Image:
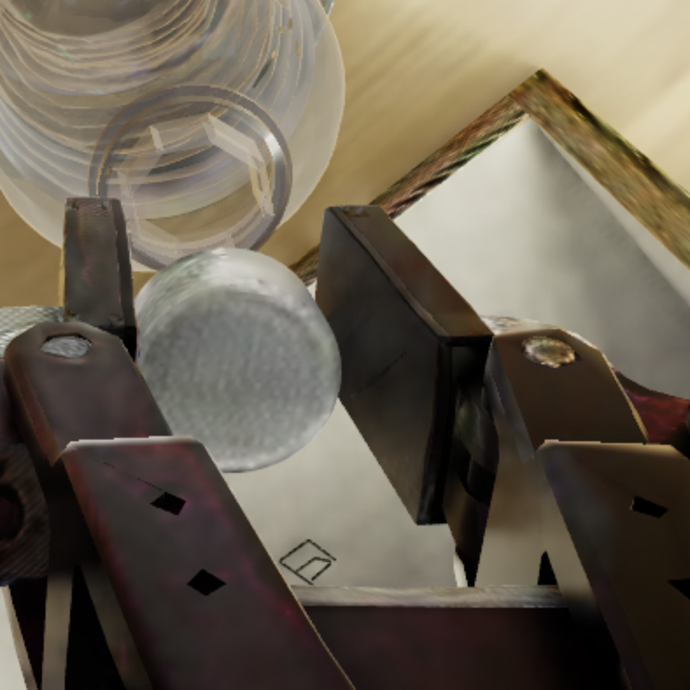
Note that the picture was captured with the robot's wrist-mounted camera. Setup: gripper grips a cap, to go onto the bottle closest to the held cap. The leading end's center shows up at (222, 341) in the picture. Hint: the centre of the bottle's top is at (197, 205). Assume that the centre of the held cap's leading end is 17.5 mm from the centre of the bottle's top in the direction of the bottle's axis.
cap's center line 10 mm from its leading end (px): (237, 384)
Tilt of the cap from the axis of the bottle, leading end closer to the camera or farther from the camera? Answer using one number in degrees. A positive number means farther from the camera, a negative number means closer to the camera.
1
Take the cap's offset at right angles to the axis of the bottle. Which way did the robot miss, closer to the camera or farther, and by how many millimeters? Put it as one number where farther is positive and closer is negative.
+10.3 mm
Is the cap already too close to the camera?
No
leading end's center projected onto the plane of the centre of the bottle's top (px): (200, 273)
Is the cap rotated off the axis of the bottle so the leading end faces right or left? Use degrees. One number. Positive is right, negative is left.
-2
